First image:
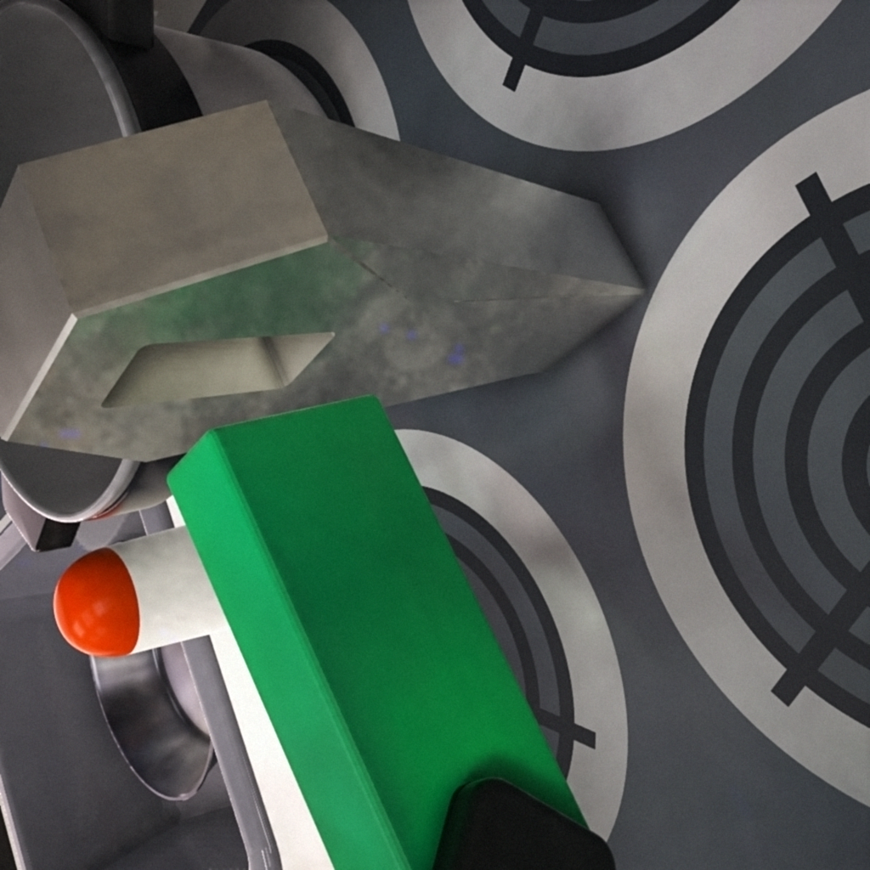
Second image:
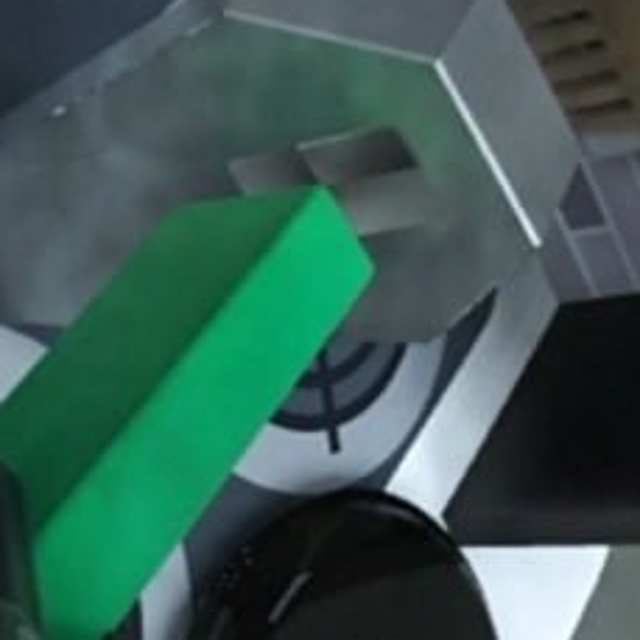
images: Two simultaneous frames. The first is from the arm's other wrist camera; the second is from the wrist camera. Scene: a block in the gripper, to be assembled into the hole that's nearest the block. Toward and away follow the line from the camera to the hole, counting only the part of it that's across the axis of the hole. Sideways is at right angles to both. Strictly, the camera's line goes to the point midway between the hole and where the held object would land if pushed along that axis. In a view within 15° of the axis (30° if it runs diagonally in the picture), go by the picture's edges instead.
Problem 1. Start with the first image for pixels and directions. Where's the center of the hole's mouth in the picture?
(222, 368)

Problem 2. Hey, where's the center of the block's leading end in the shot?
(273, 431)

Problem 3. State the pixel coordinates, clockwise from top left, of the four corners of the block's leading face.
(206, 425), (378, 389), (326, 435), (160, 476)

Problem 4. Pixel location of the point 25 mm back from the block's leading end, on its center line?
(350, 598)

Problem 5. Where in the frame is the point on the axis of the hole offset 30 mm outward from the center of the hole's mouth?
(304, 572)

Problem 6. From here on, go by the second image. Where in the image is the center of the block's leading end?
(272, 235)

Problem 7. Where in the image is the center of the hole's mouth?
(333, 189)

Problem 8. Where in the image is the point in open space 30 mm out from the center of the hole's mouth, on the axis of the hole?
(230, 343)

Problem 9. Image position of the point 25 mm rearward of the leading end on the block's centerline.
(169, 365)

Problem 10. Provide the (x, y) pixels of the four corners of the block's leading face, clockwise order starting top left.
(172, 203), (326, 178), (381, 270), (226, 285)

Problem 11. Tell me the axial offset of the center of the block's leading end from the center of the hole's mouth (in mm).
9.7 mm

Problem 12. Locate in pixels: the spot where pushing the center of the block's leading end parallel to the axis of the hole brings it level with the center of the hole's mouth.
(304, 189)

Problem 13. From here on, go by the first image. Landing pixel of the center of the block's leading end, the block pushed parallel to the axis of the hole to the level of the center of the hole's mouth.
(248, 369)

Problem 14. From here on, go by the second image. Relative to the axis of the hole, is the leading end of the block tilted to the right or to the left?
Right

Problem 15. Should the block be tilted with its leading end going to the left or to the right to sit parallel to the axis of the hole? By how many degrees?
Left, 3.2°

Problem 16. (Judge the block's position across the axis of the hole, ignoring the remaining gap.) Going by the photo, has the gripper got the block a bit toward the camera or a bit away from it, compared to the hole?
A bit away from the camera, 3.3 mm.

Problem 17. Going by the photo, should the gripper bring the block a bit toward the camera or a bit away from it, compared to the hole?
A bit toward the camera, 3.3 mm.

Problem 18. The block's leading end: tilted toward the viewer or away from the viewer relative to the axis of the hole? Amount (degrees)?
Toward, 2.5°

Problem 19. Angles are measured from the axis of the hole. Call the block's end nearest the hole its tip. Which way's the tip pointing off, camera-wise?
Toward the camera.

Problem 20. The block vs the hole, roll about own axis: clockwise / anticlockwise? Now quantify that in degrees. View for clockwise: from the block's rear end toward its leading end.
0.0°

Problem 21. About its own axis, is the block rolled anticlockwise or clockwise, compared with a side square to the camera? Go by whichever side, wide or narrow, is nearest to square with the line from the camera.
Clockwise

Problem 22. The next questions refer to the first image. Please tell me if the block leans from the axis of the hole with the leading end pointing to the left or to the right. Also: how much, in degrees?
Left, 2.4°

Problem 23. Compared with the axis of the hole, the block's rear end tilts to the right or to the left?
Right
